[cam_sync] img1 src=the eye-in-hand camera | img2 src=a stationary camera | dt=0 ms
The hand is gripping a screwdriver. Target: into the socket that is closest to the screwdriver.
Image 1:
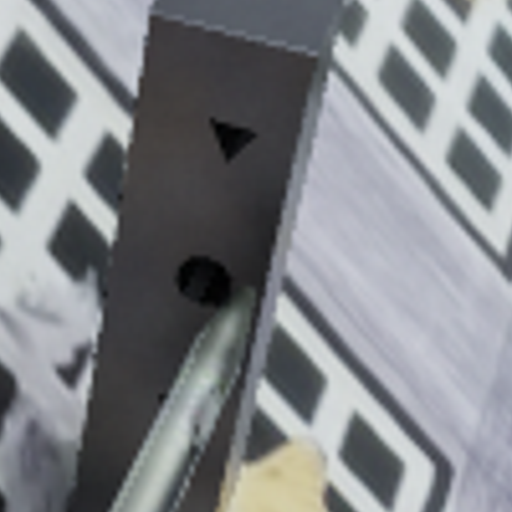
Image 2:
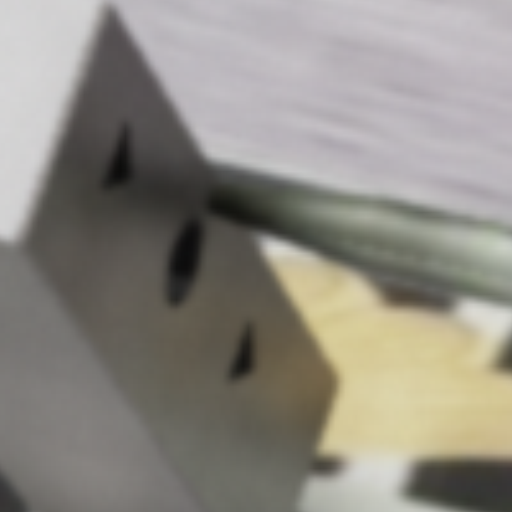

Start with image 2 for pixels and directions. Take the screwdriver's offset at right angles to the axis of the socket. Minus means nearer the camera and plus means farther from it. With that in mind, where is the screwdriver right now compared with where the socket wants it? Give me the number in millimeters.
+1.2 mm
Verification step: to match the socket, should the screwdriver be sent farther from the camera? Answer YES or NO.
NO
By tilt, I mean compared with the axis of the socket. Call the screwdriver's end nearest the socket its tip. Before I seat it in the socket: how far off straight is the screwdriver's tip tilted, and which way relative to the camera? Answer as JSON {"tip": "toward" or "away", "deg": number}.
{"tip": "away", "deg": 7}
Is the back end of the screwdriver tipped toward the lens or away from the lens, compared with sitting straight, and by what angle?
Toward the lens, 7°
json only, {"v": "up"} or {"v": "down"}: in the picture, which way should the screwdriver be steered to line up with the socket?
{"v": "down"}
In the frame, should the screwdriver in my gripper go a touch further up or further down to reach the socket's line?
down
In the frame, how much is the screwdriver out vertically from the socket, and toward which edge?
5.4 mm, toward the top edge
